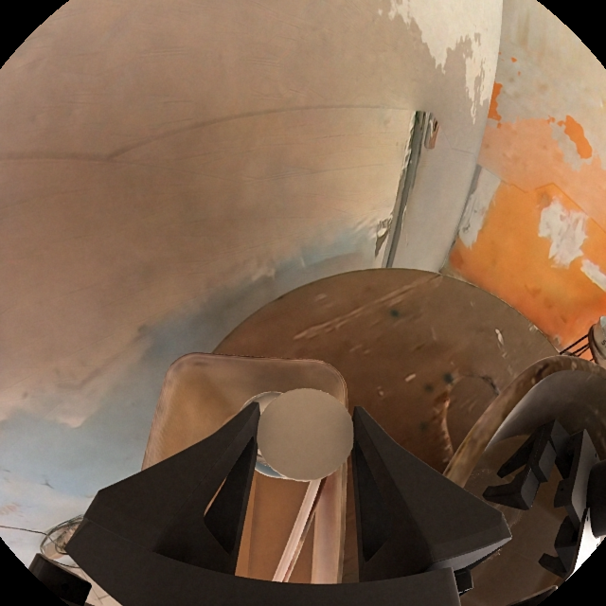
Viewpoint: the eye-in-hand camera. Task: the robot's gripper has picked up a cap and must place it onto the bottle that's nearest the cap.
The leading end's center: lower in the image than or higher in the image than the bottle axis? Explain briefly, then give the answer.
Leading end at [305, 438], bottle at [271, 424]
Gap along the axis ≈ 1.0 mm
Pushed straight on, it lands at [305, 438]
Its miss has a component of 14.2 px down in the image
Scale that way ≈ 2.03 px/mm
Offset = 14.2 / 2.03 = 7.0 mm
=> Lower
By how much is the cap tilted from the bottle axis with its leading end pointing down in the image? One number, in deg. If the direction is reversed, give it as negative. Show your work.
Leading end at [305, 438]
10 mm back along its center line: [305, 434]
If it were straight, that would be at [305, 434]
The difference has a component of 0.4 px up in the image
At about 2.24 px/mm, that's 0.4 / 2.24 = 0.2 mm
Its top leans asin(0.2 / 10) = 1° that way, so its leading end points down in the image
=> 1
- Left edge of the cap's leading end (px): [260, 437]
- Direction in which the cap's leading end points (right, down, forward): [0.01, 0.65, 0.76]
